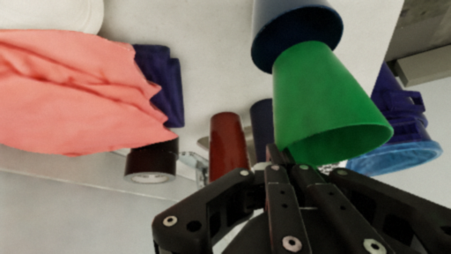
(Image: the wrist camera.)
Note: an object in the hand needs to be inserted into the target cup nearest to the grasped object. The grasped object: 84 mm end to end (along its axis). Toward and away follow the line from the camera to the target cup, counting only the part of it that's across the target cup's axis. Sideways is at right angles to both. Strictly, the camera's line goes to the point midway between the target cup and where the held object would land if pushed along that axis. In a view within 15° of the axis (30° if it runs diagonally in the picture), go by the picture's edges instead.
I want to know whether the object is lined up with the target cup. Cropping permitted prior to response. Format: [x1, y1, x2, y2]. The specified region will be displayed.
[210, 0, 430, 220]
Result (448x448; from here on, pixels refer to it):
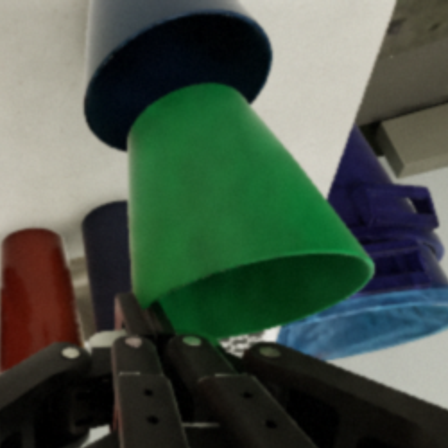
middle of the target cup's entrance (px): (174, 95)
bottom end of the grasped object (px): (184, 130)
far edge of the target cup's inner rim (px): (188, 145)
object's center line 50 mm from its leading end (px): (218, 225)
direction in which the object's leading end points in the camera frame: [-0.10, -0.88, 0.47]
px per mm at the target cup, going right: 2.5
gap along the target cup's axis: 14.3 mm
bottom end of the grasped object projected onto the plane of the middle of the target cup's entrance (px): (177, 106)
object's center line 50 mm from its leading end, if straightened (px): (213, 227)
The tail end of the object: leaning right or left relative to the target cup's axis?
right
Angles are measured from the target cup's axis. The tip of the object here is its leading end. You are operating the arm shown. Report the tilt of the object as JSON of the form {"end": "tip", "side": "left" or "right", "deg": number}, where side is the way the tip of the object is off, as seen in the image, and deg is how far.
{"end": "tip", "side": "left", "deg": 2}
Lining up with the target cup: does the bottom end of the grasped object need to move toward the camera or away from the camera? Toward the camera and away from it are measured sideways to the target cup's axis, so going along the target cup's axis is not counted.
toward
